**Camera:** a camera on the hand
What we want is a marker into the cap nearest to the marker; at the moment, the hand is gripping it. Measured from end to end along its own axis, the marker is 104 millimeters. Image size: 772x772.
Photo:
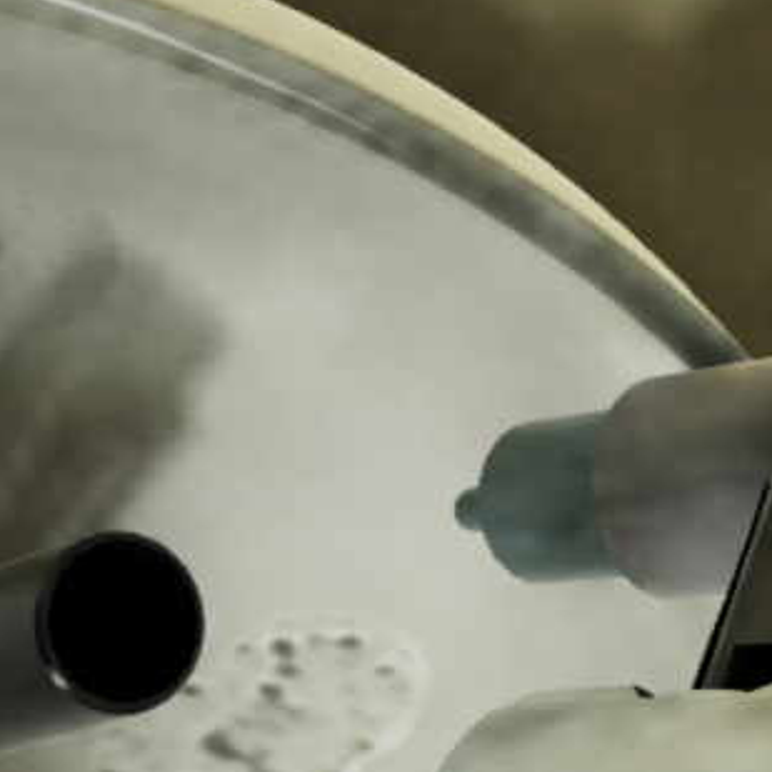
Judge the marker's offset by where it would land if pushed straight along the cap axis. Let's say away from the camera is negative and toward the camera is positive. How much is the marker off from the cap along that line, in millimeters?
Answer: -3.0 mm

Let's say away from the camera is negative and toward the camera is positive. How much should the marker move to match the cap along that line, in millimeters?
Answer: +3.0 mm

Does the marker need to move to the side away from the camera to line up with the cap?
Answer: No

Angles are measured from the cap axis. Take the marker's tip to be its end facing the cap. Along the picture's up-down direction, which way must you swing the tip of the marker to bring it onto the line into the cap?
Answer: Downward

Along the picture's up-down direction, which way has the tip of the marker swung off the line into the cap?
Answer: Upward

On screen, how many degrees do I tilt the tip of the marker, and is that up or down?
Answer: 8°, down

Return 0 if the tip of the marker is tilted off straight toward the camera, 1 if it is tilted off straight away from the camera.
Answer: 1
